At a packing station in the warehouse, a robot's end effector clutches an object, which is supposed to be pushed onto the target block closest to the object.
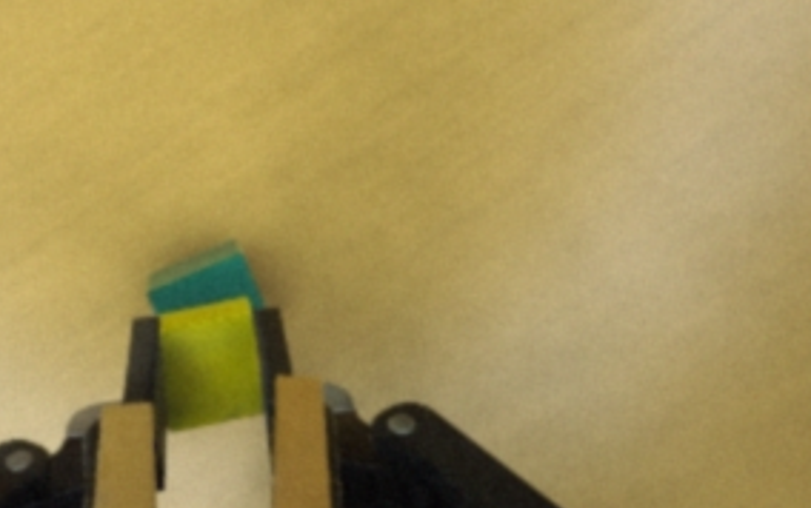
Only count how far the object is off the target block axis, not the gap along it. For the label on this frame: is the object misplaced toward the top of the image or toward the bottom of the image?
Bottom

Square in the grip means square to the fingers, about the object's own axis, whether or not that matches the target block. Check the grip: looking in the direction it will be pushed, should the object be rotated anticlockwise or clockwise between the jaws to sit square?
It should be rotated clockwise between the jaws.

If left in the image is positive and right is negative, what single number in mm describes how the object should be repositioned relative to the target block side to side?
-2 mm

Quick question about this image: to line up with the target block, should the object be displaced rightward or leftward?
It should be displaced rightward.

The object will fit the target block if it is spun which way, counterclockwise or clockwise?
counterclockwise

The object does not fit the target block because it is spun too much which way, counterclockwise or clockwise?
clockwise

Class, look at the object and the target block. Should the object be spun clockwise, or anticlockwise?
anticlockwise
